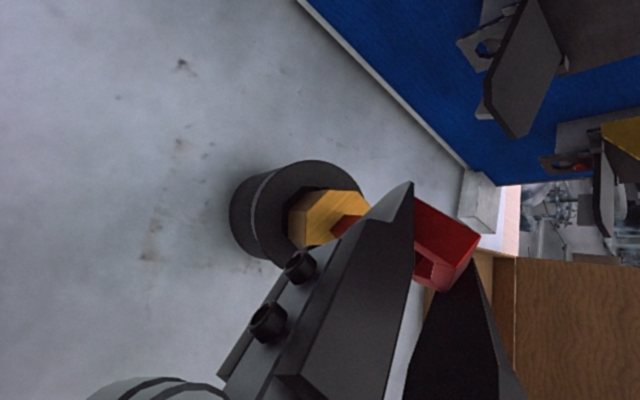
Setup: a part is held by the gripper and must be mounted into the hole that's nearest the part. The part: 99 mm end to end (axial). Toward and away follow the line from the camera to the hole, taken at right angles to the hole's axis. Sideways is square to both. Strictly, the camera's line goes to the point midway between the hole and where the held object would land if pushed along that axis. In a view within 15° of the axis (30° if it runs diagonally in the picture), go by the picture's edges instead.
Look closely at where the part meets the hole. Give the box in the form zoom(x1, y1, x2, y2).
zoom(290, 80, 580, 370)
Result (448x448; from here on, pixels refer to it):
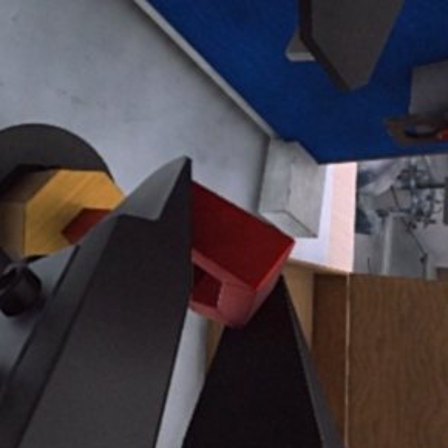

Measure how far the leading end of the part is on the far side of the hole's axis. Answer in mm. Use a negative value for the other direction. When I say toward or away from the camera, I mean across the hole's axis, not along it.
3.0

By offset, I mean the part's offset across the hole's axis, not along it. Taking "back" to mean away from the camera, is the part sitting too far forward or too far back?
too far back

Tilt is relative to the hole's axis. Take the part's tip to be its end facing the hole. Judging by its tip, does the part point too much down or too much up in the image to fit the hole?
down

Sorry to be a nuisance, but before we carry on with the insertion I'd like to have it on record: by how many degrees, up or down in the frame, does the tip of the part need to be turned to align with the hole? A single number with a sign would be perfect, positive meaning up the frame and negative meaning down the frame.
+4°

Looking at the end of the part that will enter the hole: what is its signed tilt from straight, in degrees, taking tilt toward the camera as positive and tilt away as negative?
2°

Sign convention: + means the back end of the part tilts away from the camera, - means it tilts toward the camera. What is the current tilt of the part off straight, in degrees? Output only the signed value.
+2
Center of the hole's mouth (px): (37, 214)
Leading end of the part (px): (44, 223)
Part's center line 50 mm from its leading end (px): (113, 235)
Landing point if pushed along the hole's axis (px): (43, 222)
